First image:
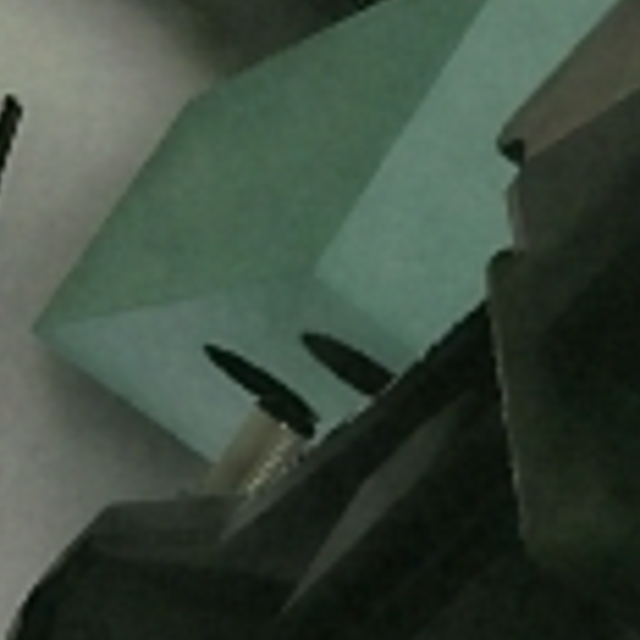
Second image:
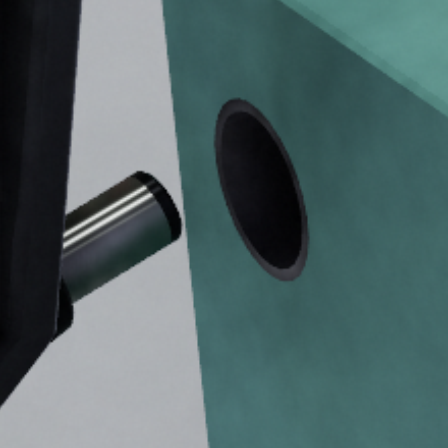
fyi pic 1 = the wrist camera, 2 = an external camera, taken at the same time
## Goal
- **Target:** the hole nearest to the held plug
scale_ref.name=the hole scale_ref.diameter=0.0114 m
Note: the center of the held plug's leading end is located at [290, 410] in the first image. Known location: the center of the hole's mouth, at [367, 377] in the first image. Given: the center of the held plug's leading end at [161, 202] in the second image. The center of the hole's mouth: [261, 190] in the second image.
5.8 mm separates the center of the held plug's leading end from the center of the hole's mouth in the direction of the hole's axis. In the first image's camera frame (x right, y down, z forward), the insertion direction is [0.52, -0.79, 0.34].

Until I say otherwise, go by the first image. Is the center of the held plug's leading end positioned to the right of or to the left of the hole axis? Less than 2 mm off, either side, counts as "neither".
Left

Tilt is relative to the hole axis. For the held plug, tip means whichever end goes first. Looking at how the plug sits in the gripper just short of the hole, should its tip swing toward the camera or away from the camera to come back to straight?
Its tip should swing 13° away from the camera.

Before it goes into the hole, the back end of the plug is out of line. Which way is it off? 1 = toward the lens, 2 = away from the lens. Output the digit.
2

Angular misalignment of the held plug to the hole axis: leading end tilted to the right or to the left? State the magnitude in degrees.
Right, 1°

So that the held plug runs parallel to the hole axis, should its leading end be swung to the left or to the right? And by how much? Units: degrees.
Left, 1°
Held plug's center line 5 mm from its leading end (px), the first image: [256, 464]
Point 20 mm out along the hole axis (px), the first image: [233, 592]
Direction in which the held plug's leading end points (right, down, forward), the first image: [0.55, -0.83, 0.12]
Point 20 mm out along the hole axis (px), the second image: [2, 276]
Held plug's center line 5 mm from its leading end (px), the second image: [102, 238]
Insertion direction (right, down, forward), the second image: [0.90, -0.30, 0.30]
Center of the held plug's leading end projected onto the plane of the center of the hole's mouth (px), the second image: [235, 178]
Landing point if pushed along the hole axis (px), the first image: [328, 351]
